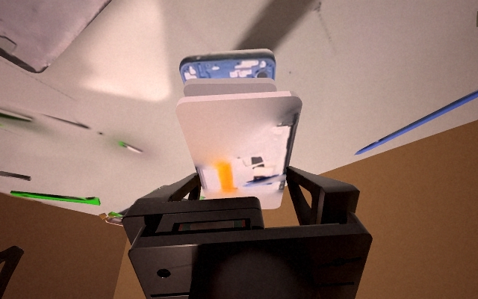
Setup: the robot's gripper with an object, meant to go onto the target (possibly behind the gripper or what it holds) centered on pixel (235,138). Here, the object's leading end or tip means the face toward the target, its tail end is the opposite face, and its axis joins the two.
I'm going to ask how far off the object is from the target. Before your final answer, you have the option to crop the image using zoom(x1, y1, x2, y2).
zoom(10, 0, 300, 290)
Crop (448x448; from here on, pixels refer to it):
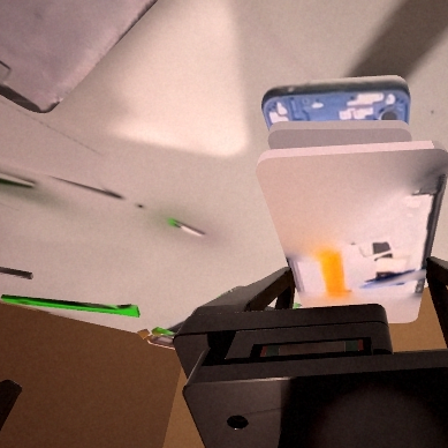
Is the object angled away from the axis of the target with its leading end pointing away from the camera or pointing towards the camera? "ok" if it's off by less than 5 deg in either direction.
Away
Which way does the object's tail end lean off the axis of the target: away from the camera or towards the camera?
Towards
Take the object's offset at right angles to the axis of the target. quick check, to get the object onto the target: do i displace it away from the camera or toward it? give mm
away from the camera, 13 mm
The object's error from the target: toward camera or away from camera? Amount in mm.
Toward camera, 13 mm.
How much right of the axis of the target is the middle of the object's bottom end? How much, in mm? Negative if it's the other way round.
5
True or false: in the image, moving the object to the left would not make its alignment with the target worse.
True
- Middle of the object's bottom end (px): [358, 257]
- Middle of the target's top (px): [347, 214]
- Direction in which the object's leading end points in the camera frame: [-0.05, -0.74, 0.67]
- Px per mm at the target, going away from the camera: 0.9
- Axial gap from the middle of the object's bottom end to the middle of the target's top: 42 mm
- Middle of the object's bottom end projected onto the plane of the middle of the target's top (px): [354, 202]
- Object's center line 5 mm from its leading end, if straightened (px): [359, 265]
